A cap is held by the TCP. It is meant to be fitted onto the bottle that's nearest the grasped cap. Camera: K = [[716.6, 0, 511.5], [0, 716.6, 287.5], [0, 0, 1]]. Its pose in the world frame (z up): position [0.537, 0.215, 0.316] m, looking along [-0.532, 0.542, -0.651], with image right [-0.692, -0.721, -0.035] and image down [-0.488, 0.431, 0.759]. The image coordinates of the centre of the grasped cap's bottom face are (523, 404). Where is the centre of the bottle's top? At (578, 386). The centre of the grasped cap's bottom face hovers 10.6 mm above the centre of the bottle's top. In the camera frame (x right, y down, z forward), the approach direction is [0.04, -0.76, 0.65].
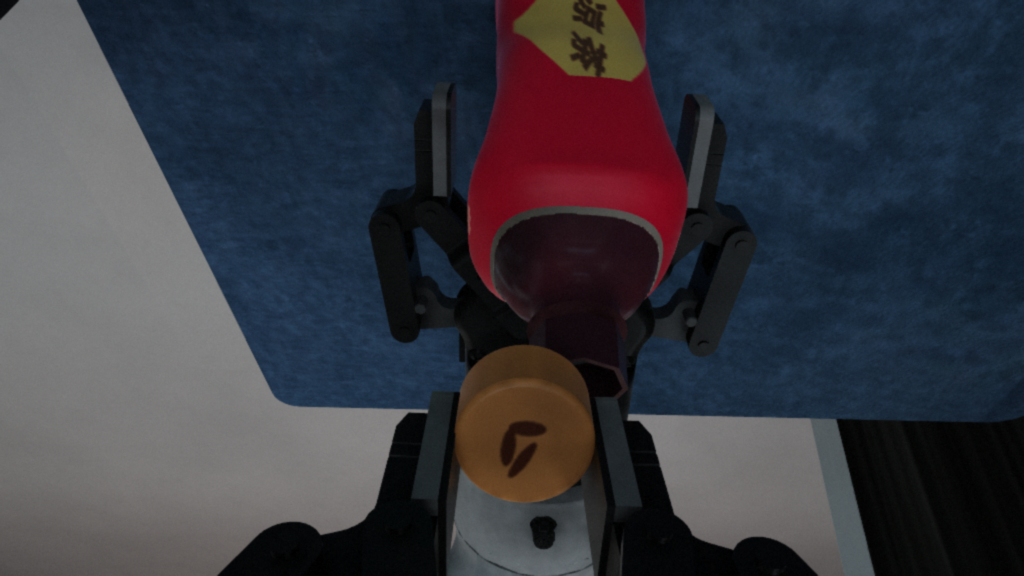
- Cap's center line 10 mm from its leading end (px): (524, 425)
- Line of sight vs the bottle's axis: 57°
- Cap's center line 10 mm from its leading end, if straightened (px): (522, 442)
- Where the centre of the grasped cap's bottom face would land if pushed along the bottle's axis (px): (525, 366)
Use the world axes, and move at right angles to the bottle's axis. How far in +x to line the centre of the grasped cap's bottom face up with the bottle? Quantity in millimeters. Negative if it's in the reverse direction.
-15.3
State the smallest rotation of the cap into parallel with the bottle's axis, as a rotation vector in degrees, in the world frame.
[-22, -21, 0]
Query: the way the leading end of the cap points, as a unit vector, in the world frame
[-0.35, 0.37, -0.86]
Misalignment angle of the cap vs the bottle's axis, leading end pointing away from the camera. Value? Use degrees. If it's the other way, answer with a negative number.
+30
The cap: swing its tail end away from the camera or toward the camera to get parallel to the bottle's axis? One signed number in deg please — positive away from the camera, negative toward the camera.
+30
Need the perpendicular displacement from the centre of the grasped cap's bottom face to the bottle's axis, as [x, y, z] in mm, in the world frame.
[-15.3, -4.0, 0.0]
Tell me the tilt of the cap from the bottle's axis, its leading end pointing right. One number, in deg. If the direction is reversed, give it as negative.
-2
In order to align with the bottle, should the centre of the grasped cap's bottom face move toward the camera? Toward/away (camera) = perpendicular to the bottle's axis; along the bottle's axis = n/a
No
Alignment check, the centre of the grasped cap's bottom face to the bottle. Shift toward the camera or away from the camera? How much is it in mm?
8.8 mm away
